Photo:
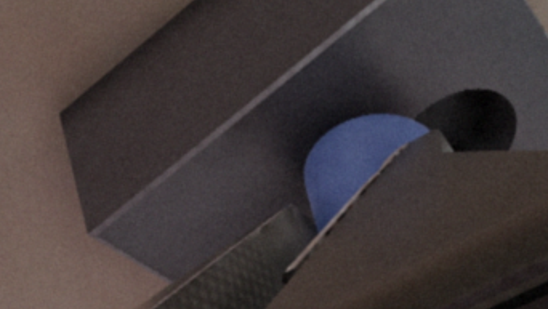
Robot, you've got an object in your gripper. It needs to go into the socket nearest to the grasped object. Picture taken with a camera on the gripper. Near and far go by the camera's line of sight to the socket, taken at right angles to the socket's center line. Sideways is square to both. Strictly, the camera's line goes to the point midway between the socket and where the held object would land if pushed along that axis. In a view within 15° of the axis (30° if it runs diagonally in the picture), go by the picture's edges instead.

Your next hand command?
Swing the object's back end 12° right and 9° away from the camera, pivoting on its leading end. Move the object 0.012 m right and 0.011 m away from the camera. Then guide it straight in.
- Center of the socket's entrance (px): (455, 146)
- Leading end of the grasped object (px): (374, 169)
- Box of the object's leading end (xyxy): [303, 112, 443, 221]
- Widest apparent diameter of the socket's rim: 140 px
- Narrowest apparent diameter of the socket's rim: 90 px
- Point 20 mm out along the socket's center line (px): (523, 236)
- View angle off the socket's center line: 50°
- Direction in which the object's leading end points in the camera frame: [-0.10, -0.60, 0.79]
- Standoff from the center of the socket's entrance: 0.005 m
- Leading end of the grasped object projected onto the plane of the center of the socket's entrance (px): (361, 148)
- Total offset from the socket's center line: 0.016 m
